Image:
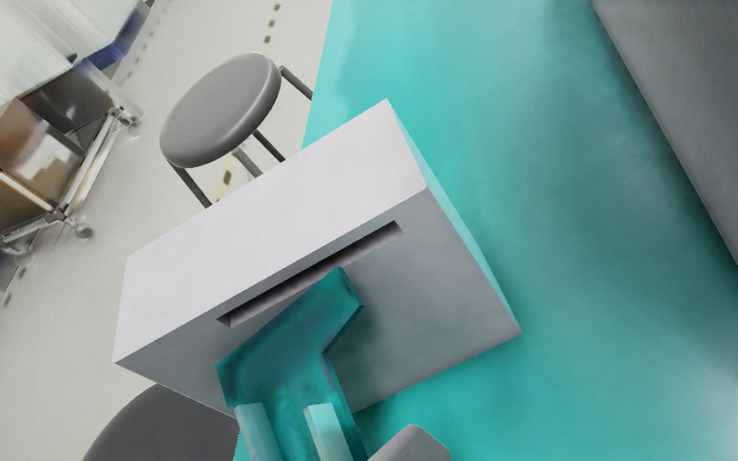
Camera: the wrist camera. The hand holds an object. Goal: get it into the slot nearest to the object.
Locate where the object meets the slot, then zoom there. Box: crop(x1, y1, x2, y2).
crop(130, 61, 530, 461)
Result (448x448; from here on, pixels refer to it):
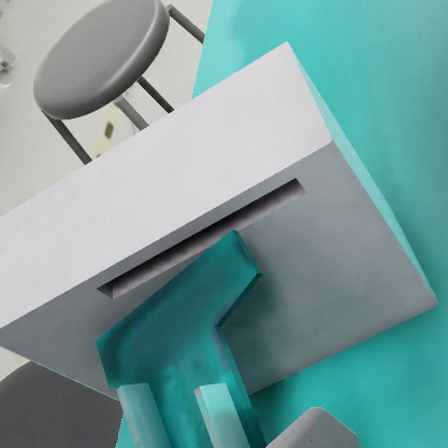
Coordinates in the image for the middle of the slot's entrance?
(199, 242)
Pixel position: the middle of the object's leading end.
(161, 287)
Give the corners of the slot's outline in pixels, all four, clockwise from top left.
(96, 288), (295, 177), (307, 193), (112, 299)
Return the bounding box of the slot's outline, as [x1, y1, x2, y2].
[96, 177, 307, 299]
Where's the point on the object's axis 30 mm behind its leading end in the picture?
(210, 416)
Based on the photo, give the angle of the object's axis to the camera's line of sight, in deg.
66°
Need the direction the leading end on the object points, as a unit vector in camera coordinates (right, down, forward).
[-0.42, -0.77, 0.48]
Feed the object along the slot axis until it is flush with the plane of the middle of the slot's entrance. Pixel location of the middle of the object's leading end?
(159, 274)
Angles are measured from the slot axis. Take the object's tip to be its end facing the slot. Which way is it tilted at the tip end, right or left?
left
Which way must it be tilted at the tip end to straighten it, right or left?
right
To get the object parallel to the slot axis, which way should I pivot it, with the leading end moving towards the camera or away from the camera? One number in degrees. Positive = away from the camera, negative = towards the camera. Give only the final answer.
12
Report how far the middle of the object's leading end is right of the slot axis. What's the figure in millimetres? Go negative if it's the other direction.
-9.6
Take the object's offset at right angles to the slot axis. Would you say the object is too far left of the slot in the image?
Yes
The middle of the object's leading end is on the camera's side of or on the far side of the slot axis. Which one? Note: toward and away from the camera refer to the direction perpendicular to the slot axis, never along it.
Far side
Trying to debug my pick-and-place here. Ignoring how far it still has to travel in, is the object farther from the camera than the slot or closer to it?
Farther
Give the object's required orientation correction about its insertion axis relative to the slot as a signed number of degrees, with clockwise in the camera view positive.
15°
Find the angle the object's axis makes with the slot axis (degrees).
18°
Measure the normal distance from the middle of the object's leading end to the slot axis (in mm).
13.2 mm
